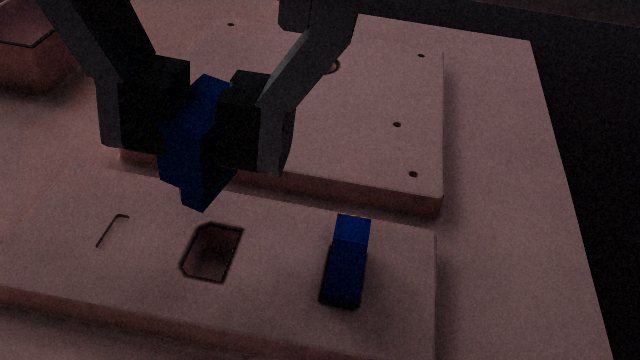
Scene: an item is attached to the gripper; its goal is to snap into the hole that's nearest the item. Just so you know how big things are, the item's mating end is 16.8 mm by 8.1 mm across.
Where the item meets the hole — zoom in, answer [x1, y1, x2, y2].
[70, 60, 330, 320]
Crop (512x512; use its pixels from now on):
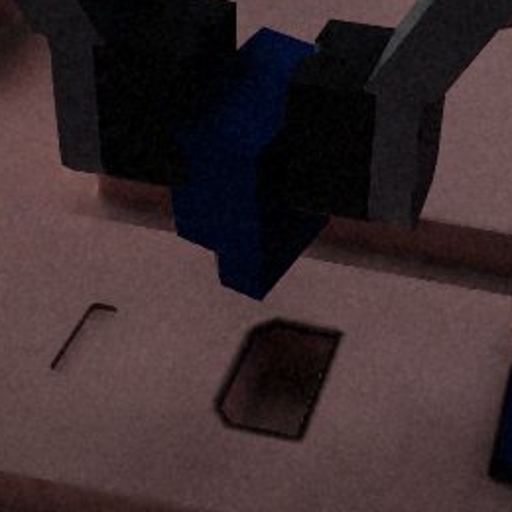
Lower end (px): [270, 248]
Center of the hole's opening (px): [277, 374]
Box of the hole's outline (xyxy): [221, 324, 332, 432]
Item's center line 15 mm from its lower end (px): [265, 159]
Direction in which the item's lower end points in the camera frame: [-0.10, 0.71, 0.70]
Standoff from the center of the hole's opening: 23 mm
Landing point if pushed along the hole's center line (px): [274, 374]
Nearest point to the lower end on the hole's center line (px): [273, 249]
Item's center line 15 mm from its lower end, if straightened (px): [266, 152]

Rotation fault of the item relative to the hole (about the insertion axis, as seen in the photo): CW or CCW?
CW

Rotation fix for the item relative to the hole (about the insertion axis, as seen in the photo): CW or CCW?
CCW

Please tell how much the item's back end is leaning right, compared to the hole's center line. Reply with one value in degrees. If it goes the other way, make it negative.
-1

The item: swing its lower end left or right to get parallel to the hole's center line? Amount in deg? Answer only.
1 degree left

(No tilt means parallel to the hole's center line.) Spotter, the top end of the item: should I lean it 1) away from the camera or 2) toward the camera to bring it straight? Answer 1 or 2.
1

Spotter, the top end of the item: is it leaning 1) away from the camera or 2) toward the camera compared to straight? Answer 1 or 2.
2

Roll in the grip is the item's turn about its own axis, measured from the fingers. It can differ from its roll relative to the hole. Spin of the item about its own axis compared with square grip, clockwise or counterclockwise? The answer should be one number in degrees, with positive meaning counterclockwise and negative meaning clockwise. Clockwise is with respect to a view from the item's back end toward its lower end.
-15
